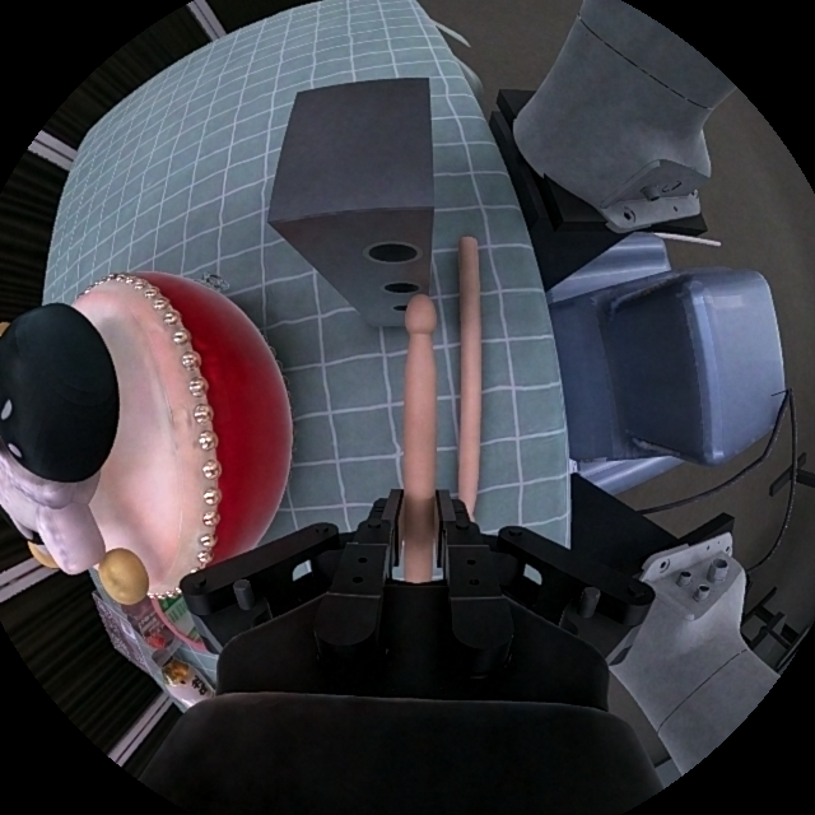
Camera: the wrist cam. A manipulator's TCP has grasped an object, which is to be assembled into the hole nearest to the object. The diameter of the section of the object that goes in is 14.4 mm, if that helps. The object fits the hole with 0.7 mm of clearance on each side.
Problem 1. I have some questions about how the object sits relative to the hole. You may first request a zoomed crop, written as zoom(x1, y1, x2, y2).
zoom(330, 230, 500, 400)
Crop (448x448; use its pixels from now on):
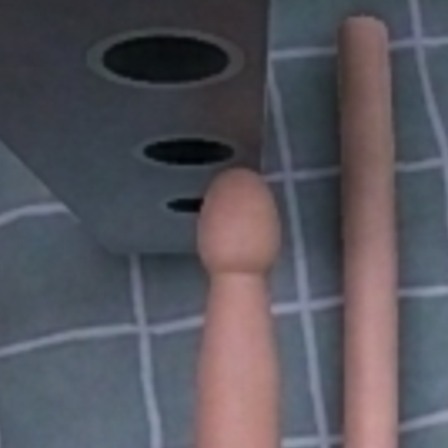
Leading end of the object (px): (239, 169)
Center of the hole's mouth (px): (189, 152)
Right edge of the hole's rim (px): (235, 152)
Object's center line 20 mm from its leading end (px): (239, 284)
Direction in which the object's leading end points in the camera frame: [0.00, -0.99, -0.12]
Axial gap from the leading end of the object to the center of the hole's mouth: 2.4 mm
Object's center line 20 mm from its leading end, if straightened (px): (238, 284)
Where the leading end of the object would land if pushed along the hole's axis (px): (239, 155)
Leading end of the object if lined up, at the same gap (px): (188, 166)
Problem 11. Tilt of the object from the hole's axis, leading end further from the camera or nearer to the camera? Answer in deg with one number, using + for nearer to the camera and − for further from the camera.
2
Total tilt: 2 deg
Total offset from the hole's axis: 8.7 mm
